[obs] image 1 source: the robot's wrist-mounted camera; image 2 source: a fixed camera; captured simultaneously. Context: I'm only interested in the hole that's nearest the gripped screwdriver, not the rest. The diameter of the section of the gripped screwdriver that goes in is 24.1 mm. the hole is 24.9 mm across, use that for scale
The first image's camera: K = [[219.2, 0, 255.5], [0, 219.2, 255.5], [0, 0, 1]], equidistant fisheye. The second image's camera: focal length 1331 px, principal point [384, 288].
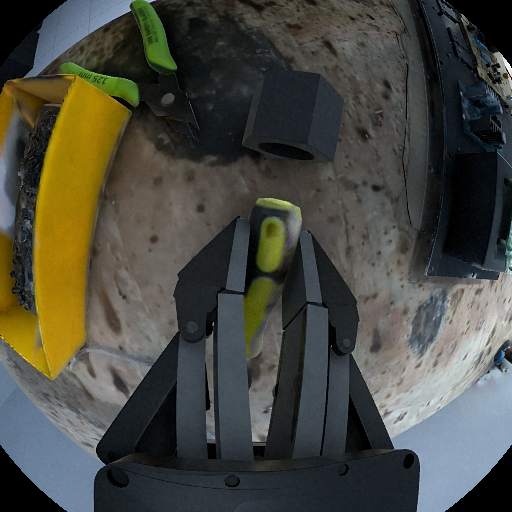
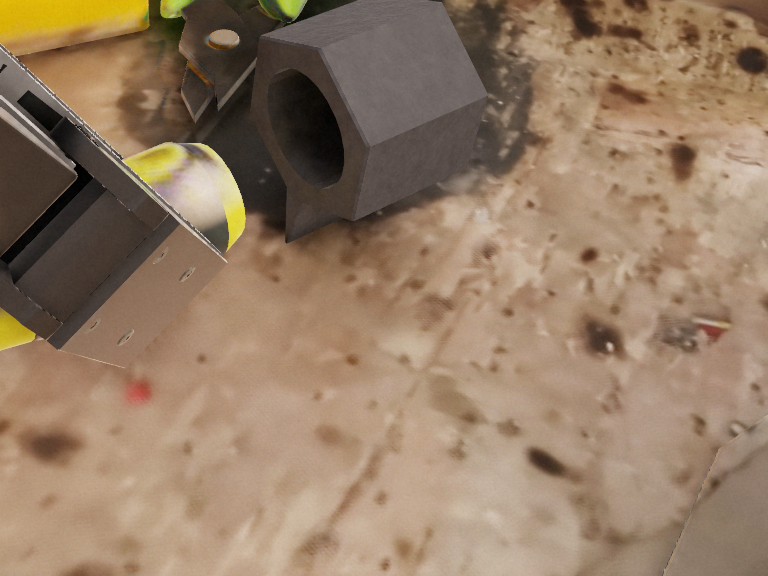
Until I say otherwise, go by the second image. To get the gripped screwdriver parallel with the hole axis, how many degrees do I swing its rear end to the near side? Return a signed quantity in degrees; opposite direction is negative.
0.8
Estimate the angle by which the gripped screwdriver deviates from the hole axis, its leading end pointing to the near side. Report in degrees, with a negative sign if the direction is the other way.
0.8
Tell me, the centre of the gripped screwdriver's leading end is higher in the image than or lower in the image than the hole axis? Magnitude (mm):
lower, 4.2 mm
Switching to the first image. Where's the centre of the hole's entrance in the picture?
[286, 151]
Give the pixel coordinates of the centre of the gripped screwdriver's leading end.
[279, 199]
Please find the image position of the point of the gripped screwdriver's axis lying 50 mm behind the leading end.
[257, 300]
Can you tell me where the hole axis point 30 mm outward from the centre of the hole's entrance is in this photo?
[271, 219]
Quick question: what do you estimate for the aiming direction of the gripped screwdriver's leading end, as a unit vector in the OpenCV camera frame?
[0.20, -0.94, -0.29]
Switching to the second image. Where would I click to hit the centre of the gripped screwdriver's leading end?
[222, 187]
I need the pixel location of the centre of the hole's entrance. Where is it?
[304, 129]
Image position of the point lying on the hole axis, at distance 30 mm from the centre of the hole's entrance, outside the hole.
[174, 183]
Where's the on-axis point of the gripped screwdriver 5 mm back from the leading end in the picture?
[200, 197]
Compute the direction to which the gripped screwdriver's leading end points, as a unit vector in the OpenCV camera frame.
[0.77, -0.41, 0.49]
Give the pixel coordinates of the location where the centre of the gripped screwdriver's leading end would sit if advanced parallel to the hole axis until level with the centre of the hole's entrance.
[311, 149]
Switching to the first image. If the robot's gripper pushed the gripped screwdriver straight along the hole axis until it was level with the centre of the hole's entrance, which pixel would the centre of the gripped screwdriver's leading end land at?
[289, 154]
